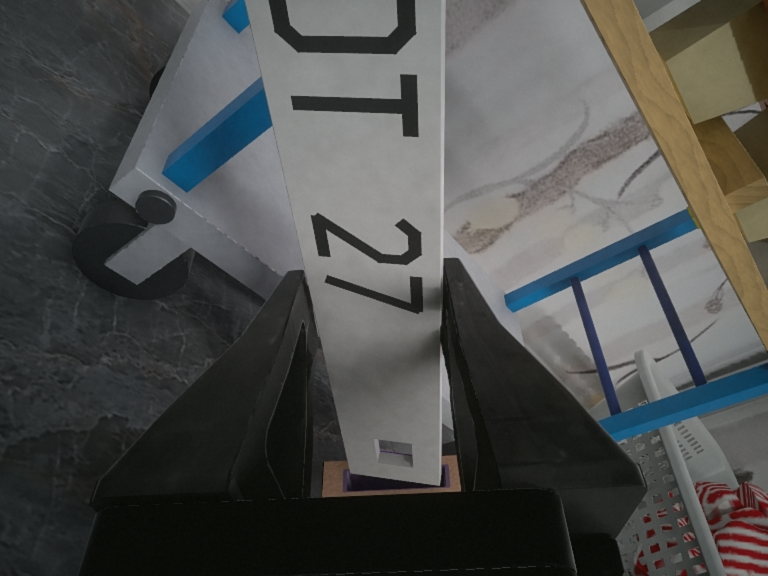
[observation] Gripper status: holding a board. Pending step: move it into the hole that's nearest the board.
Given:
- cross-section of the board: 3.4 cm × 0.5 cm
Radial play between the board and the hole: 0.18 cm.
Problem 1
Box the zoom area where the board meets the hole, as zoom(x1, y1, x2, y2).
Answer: zoom(270, 310, 530, 570)
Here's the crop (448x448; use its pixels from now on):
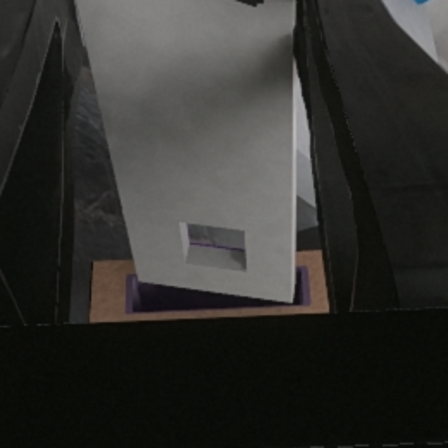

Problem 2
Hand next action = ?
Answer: Roll the board 10.9 degrees counterclockwise, as seen from its back end. Then slide it straight in.

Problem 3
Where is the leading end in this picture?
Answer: (216,281)

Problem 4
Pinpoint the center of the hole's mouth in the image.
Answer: (217,289)

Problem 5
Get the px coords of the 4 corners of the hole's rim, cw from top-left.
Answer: (133,275), (300,267), (304,304), (131,312)

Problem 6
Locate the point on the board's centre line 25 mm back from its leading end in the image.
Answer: (209,223)

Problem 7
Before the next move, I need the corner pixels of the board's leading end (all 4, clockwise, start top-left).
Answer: (142,260), (295,281), (292,303), (137,281)

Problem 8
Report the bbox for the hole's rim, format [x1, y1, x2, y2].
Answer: [131, 267, 304, 312]

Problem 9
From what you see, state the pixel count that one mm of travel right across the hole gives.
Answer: 4.5

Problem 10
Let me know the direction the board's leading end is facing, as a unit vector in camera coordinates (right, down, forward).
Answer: [0.06, 0.69, 0.72]

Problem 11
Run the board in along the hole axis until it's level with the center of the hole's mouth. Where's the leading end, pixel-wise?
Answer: (217,290)

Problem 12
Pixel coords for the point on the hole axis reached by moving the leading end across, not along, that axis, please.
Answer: (215,280)

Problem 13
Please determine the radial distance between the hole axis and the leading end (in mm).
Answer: 0.2
